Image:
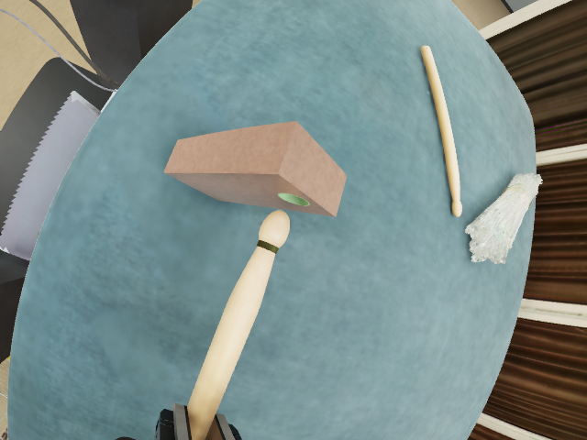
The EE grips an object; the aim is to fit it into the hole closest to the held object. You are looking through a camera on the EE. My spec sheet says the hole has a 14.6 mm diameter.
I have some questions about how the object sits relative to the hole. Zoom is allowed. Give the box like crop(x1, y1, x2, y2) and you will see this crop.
crop(210, 150, 370, 310)
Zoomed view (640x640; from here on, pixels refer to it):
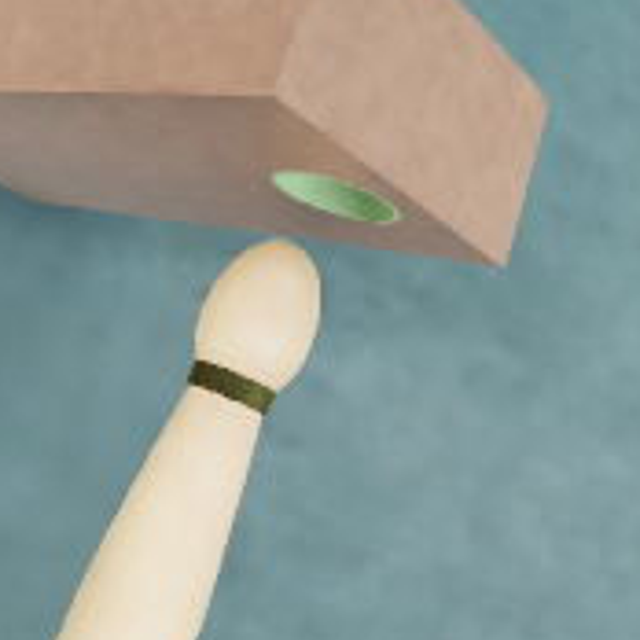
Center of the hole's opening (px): (335, 197)
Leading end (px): (291, 244)
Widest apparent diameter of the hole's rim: 124 px
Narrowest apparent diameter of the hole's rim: 30 px
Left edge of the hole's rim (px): (276, 179)
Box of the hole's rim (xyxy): [276, 173, 394, 220]
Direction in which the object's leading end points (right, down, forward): [0.37, -0.90, 0.21]
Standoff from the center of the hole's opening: 5.3 mm
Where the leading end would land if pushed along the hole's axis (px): (304, 205)
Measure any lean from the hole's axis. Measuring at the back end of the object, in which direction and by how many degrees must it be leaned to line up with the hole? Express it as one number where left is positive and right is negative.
-5°
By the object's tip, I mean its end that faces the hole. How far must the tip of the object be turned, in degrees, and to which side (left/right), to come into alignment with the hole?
5 degrees, left
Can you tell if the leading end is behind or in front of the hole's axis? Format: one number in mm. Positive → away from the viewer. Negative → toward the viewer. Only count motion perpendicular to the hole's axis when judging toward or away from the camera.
8.4
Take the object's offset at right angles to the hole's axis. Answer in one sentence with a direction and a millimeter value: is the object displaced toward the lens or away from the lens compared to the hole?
It is displaced 8.4 mm away from the lens.
